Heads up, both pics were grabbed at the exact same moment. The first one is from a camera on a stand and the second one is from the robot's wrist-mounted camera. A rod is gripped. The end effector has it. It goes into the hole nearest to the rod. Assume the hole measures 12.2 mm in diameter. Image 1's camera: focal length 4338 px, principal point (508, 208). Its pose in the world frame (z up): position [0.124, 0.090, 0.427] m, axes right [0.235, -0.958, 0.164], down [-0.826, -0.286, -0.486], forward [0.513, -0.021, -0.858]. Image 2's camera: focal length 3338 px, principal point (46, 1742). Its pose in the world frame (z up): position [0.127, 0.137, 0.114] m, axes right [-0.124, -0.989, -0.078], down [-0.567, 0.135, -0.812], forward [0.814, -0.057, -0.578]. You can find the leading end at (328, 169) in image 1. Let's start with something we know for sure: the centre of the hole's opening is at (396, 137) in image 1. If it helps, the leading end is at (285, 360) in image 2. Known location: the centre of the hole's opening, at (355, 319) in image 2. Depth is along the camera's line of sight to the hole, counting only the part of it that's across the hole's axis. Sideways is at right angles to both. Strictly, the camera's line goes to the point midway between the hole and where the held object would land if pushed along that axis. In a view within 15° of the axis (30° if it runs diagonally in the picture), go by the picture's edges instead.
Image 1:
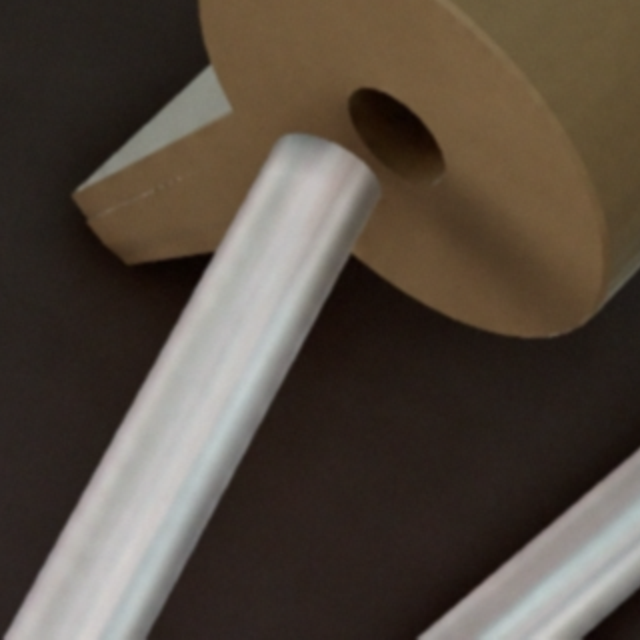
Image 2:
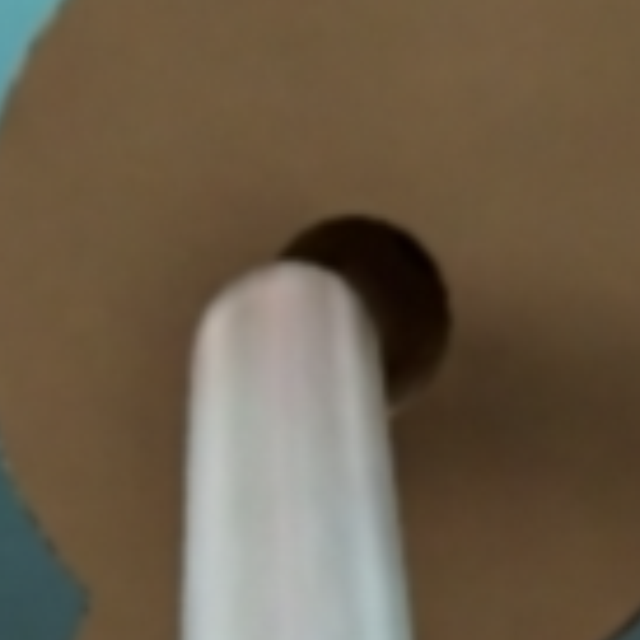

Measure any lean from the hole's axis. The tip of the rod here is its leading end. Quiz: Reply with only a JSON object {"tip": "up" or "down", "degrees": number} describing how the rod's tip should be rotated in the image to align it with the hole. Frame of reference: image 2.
{"tip": "down", "degrees": 1.9}

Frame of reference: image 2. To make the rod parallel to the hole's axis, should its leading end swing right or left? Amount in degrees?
Right, 15.4°

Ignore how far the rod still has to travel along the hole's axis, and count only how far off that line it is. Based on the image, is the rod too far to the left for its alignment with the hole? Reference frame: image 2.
Yes

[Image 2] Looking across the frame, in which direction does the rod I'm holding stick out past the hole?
To the left.

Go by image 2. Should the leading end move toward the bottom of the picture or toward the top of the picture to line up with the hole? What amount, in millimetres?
Up, 1 mm

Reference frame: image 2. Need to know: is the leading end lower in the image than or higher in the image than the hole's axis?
Lower
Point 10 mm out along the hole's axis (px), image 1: (331, 200)
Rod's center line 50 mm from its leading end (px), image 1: (98, 594)
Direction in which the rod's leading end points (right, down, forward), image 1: [0.41, -0.79, 0.46]
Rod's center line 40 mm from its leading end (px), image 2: (294, 591)
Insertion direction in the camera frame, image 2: [0.31, -0.57, 0.76]
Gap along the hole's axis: 7 mm
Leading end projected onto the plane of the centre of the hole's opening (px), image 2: (314, 331)
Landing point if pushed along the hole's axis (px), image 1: (374, 124)

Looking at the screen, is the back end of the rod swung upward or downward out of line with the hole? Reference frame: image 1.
downward

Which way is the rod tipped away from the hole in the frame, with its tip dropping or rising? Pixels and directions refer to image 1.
rising
